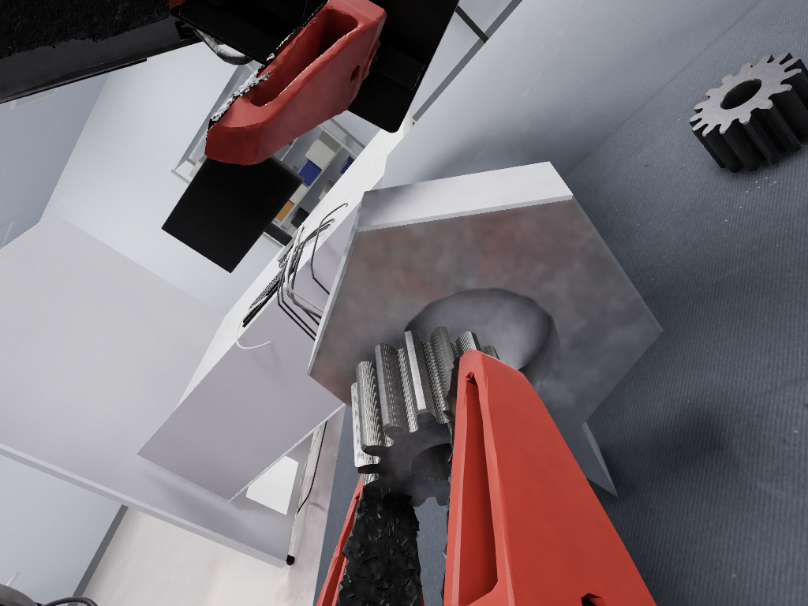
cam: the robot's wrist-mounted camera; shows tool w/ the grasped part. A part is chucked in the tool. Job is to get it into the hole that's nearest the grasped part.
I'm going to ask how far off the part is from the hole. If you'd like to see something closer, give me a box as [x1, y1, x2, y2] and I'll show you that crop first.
[240, 190, 640, 590]
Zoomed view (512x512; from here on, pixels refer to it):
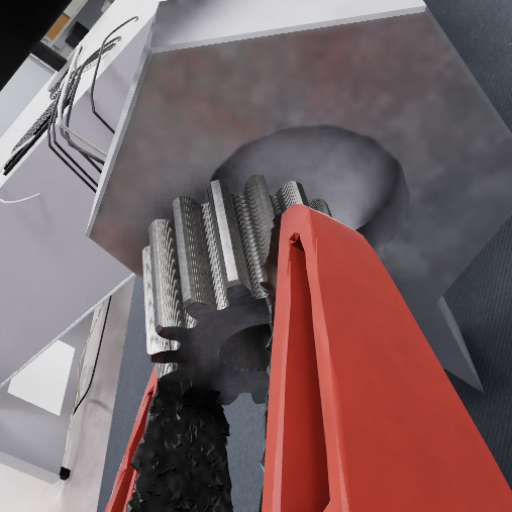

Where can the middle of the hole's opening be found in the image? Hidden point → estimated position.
(305, 209)

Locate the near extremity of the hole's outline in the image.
(299, 124)

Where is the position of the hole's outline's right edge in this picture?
(409, 200)

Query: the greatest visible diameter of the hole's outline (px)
207 px

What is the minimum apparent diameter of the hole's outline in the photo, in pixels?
155 px

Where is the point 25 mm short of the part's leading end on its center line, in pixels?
(260, 346)

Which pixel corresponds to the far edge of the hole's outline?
(309, 280)

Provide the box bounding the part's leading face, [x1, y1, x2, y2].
[143, 173, 333, 303]

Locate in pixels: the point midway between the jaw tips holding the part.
(228, 278)

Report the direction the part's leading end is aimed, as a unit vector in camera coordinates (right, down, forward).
[-0.12, -0.63, 0.77]

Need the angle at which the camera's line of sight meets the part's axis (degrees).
49.6°

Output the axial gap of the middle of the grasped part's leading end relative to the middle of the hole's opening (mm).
4 mm

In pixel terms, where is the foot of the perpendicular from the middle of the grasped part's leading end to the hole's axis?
(307, 222)

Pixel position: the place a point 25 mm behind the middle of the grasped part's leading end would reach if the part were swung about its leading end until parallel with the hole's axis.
(243, 340)

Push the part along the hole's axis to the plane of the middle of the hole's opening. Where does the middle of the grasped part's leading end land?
(239, 232)

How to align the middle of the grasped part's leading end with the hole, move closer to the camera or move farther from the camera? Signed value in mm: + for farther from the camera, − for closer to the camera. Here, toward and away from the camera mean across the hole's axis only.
-5

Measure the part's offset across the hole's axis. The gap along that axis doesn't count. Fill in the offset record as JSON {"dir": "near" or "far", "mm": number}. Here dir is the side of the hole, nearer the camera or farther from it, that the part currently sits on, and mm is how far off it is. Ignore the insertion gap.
{"dir": "far", "mm": 5}

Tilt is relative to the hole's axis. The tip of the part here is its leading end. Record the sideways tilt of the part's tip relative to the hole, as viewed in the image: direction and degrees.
Left, 6.9°

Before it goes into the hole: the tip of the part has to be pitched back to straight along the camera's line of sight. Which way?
Away from the lens

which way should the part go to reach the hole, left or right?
right

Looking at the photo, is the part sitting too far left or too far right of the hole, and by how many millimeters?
Too far left, 15 mm
